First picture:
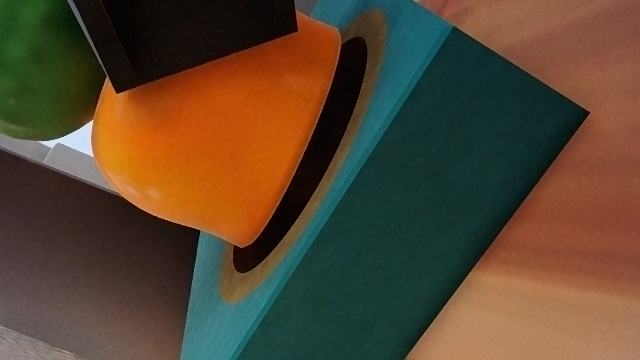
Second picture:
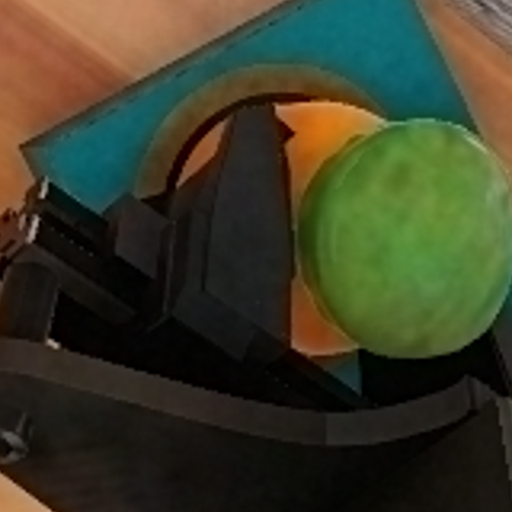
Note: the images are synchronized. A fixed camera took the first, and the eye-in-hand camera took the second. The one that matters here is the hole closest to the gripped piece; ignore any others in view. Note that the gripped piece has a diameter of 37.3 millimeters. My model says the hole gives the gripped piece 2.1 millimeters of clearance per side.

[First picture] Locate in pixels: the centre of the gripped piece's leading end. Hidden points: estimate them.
[290, 139]

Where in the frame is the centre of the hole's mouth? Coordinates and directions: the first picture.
[294, 152]

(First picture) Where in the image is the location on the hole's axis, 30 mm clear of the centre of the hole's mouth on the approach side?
[118, 60]

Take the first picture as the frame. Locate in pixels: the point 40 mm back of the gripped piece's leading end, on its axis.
[38, 28]

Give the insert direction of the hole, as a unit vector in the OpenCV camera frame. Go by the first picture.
[0.85, 0.44, 0.27]

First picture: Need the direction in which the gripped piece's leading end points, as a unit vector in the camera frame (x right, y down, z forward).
[0.90, 0.39, 0.20]

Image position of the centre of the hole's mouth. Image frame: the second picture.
[282, 219]

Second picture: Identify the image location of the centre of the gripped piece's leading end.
[274, 219]

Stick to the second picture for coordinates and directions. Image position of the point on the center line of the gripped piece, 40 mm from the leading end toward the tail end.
[417, 239]

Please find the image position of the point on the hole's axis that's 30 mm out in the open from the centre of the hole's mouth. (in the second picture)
[364, 232]

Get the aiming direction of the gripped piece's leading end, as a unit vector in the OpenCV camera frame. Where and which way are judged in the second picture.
[-0.45, 0.09, 0.89]

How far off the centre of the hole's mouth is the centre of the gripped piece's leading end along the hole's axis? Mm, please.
2 mm

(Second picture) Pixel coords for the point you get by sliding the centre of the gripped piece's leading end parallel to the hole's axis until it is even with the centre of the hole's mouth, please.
[269, 218]

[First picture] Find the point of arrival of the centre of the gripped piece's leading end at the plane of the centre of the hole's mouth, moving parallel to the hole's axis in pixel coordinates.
[301, 145]

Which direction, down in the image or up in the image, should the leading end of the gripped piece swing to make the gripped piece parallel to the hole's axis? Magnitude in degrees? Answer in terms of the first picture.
Down, 4 degrees

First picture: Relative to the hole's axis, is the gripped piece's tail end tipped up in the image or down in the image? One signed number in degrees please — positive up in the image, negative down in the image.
-4

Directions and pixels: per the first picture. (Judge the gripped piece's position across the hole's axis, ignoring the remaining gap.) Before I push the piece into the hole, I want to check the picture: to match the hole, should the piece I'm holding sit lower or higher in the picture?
lower

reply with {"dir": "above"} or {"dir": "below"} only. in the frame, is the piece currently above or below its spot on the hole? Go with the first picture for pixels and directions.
{"dir": "above"}

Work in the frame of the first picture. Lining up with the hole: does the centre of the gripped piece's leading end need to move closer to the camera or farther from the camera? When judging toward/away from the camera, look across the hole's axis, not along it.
Farther

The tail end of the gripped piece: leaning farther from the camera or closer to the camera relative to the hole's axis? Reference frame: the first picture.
Farther

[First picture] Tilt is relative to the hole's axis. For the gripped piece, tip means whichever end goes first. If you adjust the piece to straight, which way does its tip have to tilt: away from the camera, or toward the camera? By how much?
Away from the camera, 5 degrees

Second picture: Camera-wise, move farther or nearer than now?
Farther

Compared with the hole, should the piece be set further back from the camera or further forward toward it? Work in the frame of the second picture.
Further back
